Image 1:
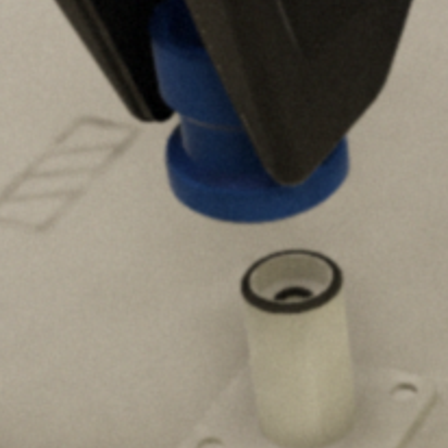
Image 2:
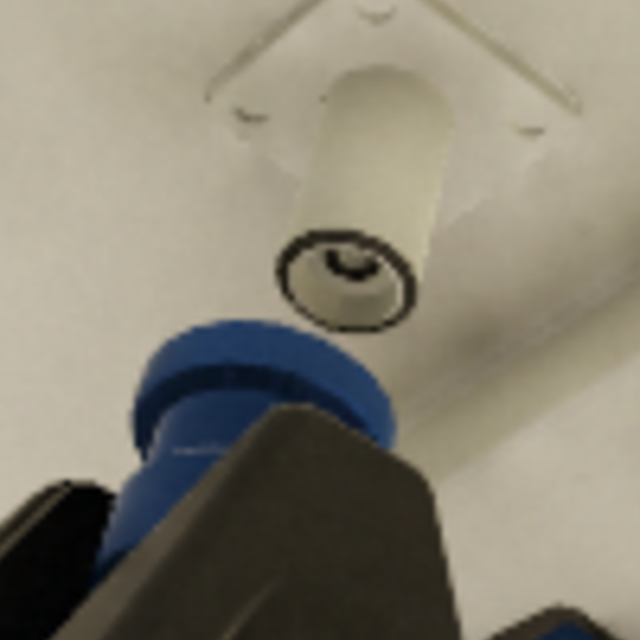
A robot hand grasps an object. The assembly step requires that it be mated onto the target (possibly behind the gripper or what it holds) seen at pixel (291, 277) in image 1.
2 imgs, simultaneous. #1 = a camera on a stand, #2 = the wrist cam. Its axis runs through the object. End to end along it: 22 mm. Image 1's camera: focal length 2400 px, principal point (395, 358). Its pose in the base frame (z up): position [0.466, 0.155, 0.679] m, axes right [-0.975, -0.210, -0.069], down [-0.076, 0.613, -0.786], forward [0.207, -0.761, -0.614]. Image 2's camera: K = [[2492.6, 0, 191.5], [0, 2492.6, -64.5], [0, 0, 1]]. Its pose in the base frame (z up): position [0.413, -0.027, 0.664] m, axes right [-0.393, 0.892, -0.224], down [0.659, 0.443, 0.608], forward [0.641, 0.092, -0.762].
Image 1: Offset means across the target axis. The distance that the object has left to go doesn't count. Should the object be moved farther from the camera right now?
No

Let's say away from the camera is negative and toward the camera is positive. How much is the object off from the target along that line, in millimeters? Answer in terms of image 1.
-2.6 mm

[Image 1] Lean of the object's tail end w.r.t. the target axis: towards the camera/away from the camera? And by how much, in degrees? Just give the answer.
0°

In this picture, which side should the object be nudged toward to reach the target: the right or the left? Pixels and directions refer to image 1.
It should be nudged toward the right.

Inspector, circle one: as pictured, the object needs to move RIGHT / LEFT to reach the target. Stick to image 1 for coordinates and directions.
Right
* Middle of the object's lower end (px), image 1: (259, 174)
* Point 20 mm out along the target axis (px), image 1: (266, 67)
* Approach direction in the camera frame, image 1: [0.07, 0.79, 0.61]
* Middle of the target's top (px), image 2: (345, 287)
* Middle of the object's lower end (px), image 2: (268, 405)
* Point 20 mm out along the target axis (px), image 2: (277, 562)
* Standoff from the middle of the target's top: 8.6 mm
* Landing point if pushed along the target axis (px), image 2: (297, 294)
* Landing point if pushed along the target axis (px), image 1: (270, 261)

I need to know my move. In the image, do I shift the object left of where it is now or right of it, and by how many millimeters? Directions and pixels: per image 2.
Right of it, 2.6 mm

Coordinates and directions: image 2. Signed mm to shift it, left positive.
-2.6 mm
